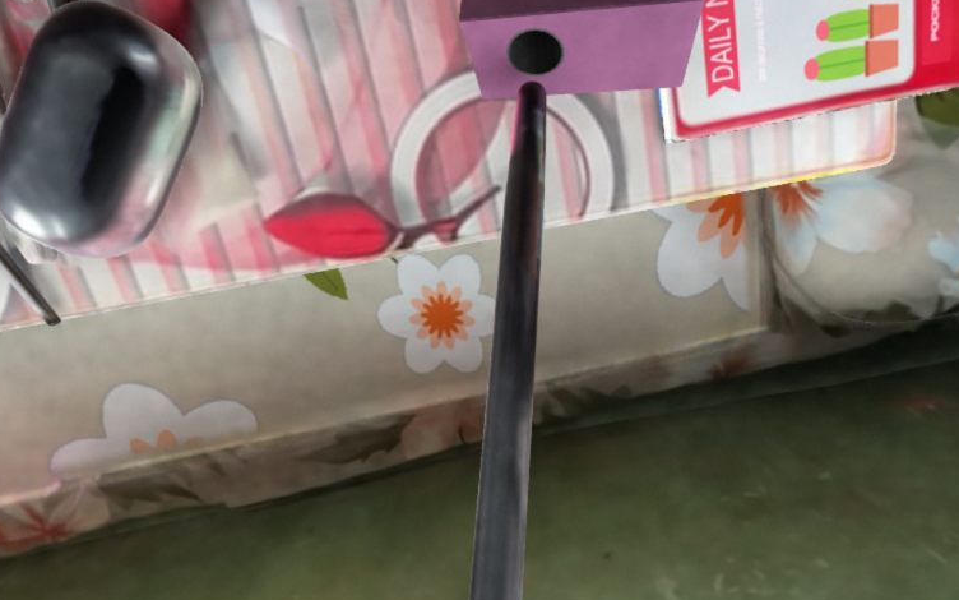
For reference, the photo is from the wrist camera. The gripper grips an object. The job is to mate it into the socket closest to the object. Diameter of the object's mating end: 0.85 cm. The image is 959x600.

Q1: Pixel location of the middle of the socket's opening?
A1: (535,53)

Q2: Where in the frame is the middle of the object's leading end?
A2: (532,89)

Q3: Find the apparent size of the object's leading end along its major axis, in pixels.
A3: 28 px

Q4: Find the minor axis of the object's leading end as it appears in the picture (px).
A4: 22 px

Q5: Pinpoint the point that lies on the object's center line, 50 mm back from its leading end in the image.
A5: (519,269)

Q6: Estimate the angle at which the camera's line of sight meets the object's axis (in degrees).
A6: 45°

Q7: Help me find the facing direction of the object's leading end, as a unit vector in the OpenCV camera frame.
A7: [0.07, -0.94, 0.33]

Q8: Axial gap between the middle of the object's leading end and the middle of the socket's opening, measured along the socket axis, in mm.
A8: 8.3 mm

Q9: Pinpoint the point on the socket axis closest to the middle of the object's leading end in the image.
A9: (534,80)

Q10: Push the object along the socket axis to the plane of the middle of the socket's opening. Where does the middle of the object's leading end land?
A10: (533,63)

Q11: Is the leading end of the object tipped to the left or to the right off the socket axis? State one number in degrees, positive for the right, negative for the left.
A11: +1

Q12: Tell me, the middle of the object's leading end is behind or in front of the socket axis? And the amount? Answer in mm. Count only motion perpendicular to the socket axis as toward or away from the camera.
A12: Behind, 3.0 mm

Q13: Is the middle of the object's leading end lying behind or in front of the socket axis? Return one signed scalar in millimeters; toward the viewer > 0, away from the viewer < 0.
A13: -3.0

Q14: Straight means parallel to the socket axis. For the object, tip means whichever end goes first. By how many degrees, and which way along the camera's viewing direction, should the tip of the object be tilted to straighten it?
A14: 3° toward the camera

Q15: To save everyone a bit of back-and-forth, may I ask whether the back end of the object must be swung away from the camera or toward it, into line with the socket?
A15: Away

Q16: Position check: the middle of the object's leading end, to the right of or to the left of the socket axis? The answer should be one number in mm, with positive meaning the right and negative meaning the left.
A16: -0.2
